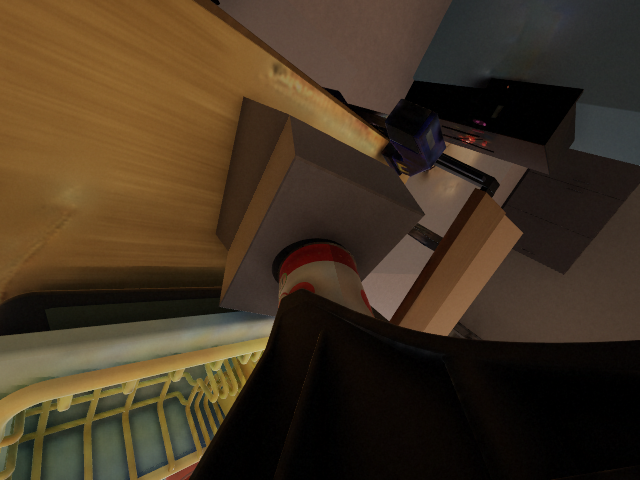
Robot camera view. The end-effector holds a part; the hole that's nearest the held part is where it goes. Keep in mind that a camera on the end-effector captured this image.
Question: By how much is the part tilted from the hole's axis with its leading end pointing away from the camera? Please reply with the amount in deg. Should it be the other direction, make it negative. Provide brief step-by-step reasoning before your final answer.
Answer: If it were straight, the part would be seen about 50° from end-on
It's seen about 41° from end-on
Its rear end leans 50 - 41 = 9° nearer to the camera, so its leading end points further from the camera
=> 9
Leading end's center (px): (318,274)
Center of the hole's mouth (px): (312,268)
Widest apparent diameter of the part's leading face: 80 px
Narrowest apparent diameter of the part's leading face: 61 px
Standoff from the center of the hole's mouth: 5.2 mm
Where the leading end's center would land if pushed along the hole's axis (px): (316,268)
